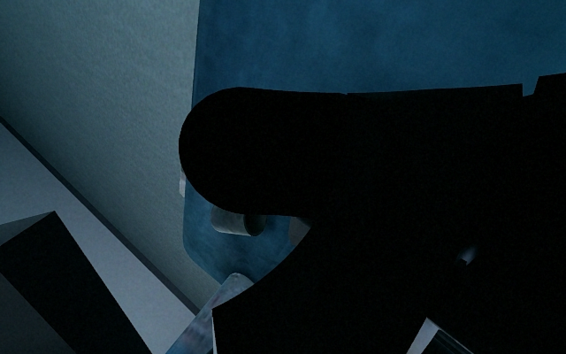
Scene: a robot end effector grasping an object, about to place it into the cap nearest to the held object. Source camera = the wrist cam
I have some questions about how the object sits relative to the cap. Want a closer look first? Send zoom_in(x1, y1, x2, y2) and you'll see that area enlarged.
zoom_in(220, 180, 320, 280)
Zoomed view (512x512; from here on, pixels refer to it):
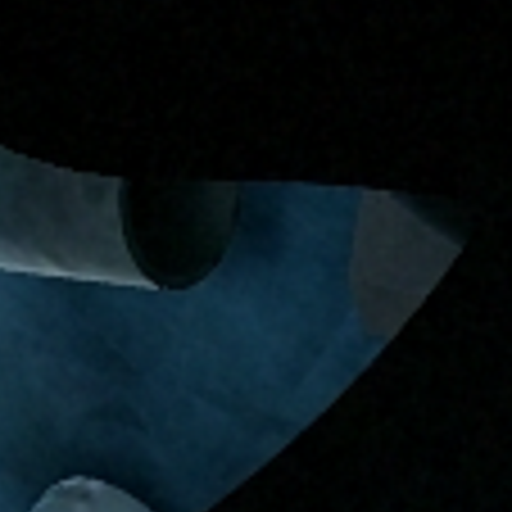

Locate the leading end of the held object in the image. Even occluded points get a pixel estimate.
(393, 238)

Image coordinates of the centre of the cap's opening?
(187, 187)

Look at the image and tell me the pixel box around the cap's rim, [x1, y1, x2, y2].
[129, 101, 236, 276]

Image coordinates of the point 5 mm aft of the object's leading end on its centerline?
(432, 247)

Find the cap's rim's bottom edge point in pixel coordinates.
(178, 277)

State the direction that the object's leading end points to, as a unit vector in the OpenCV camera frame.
[-0.86, -0.06, 0.51]

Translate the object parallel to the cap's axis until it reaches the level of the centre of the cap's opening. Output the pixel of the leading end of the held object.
(182, 222)

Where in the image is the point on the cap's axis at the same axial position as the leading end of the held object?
(396, 198)
